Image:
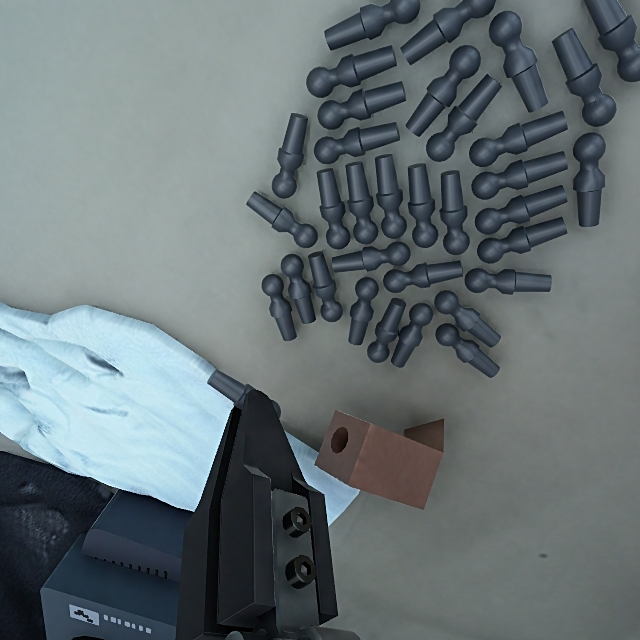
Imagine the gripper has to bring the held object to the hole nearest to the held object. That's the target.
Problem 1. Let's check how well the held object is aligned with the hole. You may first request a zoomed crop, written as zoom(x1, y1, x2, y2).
zoom(170, 320, 390, 540)
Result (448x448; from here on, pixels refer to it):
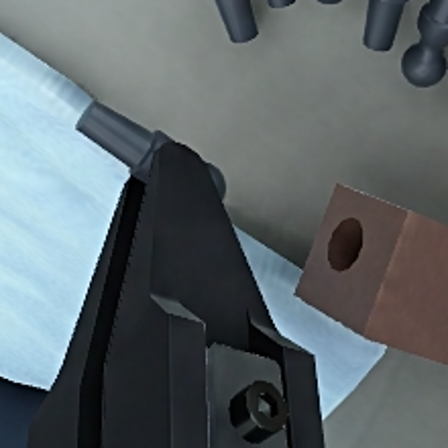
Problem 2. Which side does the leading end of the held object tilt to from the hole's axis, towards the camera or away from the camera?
towards
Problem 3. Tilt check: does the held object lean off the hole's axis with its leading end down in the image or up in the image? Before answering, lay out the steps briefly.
Leading end at [221, 200]
20 mm back along its center line: [103, 126]
If it were straight, that would be at [97, 154]
The difference has a component of 29.1 px up in the image
At about 7.59 px/mm, that's 29.1 / 7.59 = 3.8 mm
Its back end leans asin(3.8 / 20) = 11° that way, so its leading end points down in the image
Final answer: down
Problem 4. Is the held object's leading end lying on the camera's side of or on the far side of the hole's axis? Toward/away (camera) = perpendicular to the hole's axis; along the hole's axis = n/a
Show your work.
Leading end at [221, 200], hole at [345, 244]
Gap along the axis ≈ 21.0 mm
Pushed straight in, it lands at [335, 242]
Its miss has a component of 9.4 px away from the camera
Scale that way ≈ 3.91 px/mm
Offset = 9.4 / 3.91 = 2.4 mm
Final answer: far side
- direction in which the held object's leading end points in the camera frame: [0.78, 0.56, 0.29]
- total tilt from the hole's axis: 15°
